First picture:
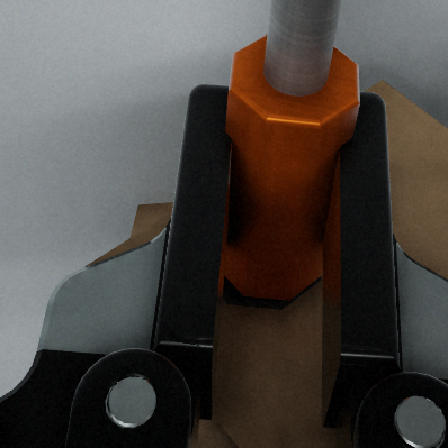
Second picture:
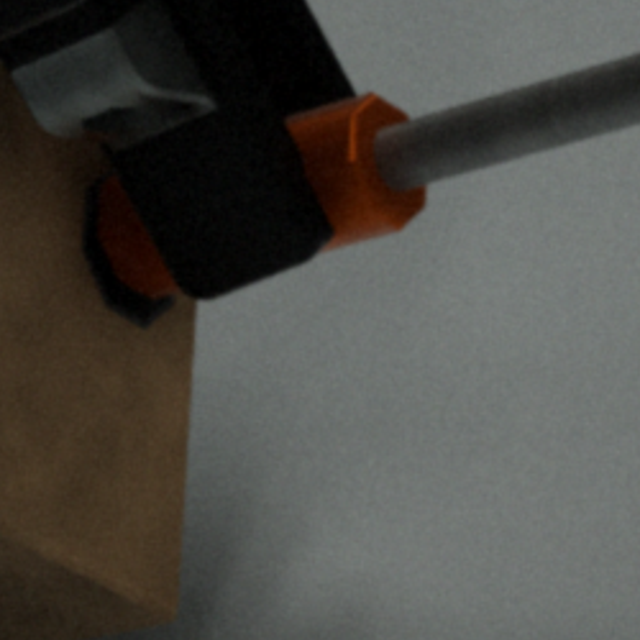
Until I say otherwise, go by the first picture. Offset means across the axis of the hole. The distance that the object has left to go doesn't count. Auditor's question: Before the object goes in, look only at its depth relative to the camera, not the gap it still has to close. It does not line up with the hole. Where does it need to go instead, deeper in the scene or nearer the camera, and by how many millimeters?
Deeper in the scene, 1.9 mm
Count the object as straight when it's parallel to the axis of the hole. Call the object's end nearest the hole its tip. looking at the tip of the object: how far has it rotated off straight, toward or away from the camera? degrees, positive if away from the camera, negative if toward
+2°
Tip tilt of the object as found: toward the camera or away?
As found, the tip is tilted 2° away from the camera.
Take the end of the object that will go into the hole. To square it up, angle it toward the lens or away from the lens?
Toward the lens
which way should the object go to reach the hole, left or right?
left
